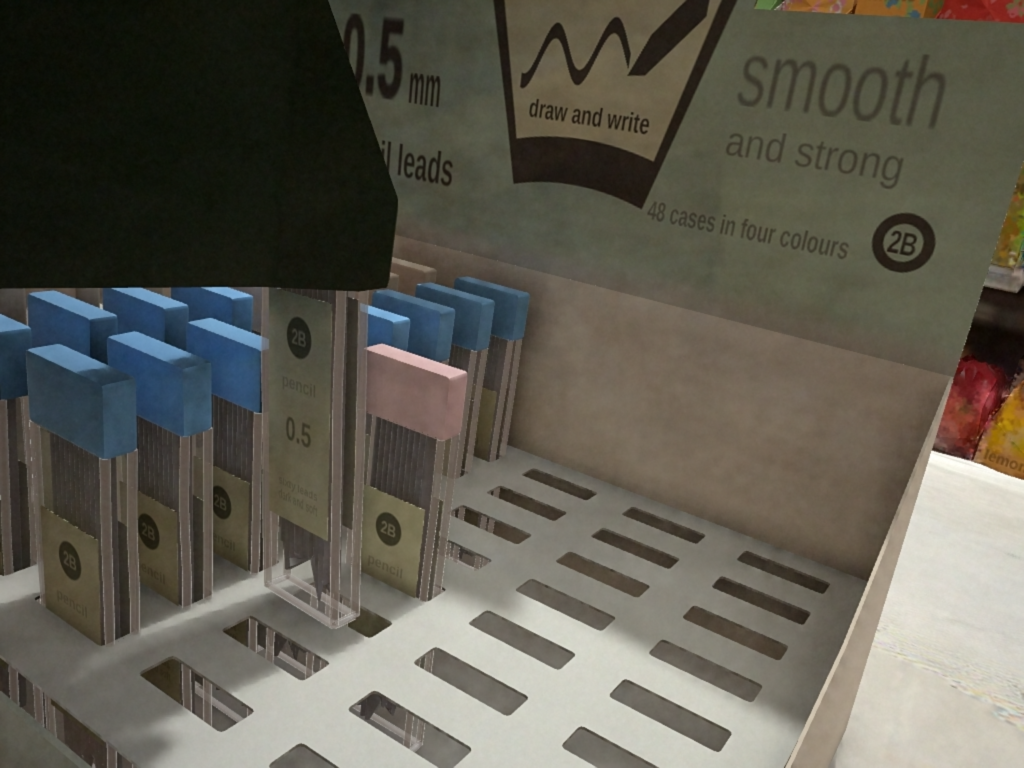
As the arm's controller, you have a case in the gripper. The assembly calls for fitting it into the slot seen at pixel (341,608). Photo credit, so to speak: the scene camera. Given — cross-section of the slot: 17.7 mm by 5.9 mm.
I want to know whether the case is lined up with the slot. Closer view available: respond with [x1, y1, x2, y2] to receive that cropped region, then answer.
[0, 90, 600, 690]
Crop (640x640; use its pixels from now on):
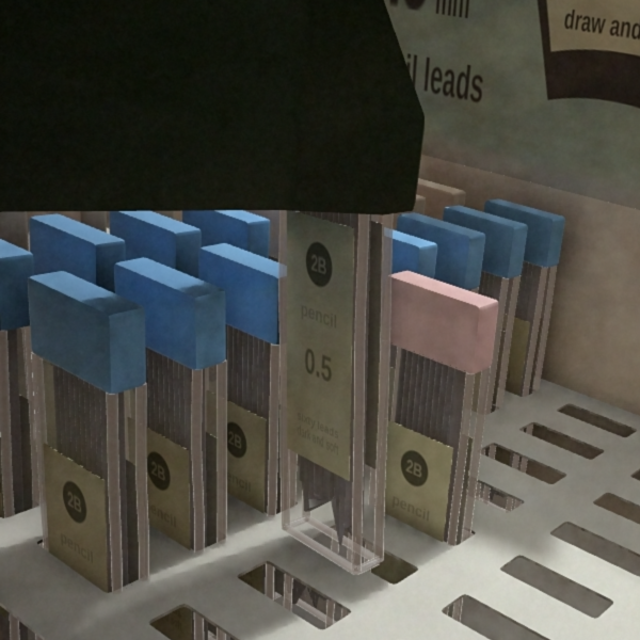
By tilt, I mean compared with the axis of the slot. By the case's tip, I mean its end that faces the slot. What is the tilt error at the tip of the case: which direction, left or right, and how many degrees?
Right, 3°
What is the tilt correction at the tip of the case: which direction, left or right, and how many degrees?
Left, 3°
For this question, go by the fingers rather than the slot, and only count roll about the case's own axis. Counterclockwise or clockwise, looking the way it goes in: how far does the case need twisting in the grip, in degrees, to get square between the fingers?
counterclockwise, 8 degrees
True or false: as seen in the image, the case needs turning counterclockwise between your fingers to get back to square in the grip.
True
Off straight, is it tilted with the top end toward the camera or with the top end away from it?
Top away
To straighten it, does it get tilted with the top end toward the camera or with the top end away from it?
Top toward
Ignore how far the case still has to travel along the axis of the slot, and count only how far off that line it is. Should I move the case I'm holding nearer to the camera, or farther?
I should move it farther.
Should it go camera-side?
No.
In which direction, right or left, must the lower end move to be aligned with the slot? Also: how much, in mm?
right, 5.0 mm
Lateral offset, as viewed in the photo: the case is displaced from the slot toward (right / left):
Left
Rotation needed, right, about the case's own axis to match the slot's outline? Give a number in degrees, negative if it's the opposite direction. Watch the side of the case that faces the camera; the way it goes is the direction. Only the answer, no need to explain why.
6
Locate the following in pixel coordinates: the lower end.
[330, 546]
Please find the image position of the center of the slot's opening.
[364, 553]
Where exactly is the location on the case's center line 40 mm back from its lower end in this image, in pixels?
[334, 287]
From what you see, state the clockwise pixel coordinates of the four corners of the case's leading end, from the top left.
[278, 530], [308, 518], [385, 563], [355, 578]
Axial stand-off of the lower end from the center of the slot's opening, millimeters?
2.2 mm
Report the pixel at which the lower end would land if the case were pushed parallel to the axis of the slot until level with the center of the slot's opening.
[329, 559]
